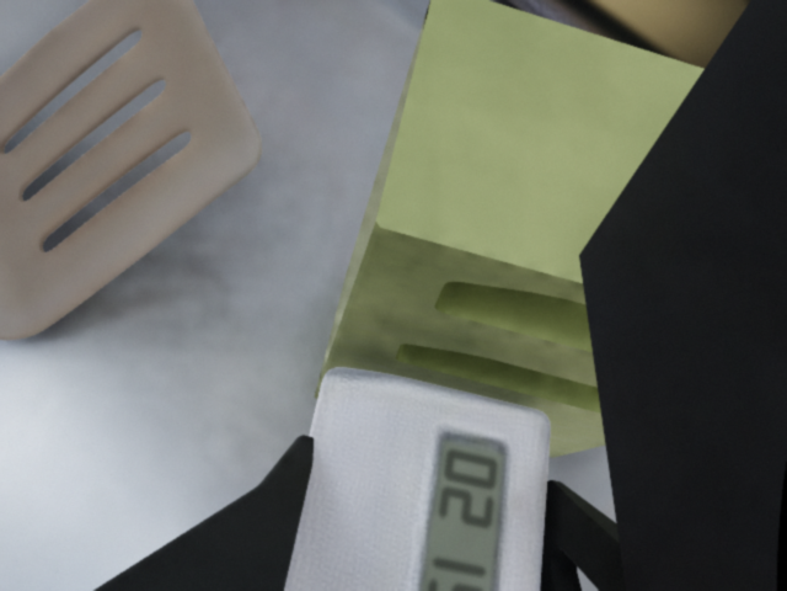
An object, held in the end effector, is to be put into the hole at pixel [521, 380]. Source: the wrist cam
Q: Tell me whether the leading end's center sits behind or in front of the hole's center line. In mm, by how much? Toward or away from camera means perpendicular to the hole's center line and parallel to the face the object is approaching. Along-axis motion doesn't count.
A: 11 mm behind
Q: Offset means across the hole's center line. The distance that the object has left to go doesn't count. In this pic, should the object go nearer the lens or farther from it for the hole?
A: Nearer
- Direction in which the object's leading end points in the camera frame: [0.17, -0.88, 0.43]
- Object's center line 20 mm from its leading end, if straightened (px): (421, 481)
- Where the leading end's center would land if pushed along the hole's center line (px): (440, 379)
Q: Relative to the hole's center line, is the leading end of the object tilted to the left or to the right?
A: Left
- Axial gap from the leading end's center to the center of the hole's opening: 3 mm
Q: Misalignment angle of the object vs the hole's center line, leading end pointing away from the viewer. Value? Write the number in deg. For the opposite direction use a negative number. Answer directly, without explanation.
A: 3.9
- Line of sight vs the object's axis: 72.2°
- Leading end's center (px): (437, 393)
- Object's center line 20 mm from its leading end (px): (424, 480)
